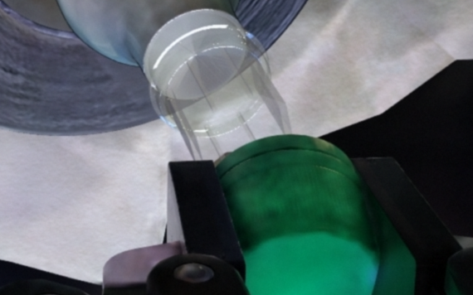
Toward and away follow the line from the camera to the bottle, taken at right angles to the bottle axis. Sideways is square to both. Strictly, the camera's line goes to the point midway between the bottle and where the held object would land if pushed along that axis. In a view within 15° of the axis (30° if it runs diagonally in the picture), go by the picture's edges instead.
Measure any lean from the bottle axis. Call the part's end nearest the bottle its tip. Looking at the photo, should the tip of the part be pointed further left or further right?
It should be pointed further left.

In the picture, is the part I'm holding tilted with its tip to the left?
No

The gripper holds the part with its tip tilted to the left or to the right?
The tip is tilted to the right.

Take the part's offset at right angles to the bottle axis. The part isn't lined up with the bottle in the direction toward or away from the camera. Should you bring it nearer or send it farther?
Farther

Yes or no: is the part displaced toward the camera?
Yes
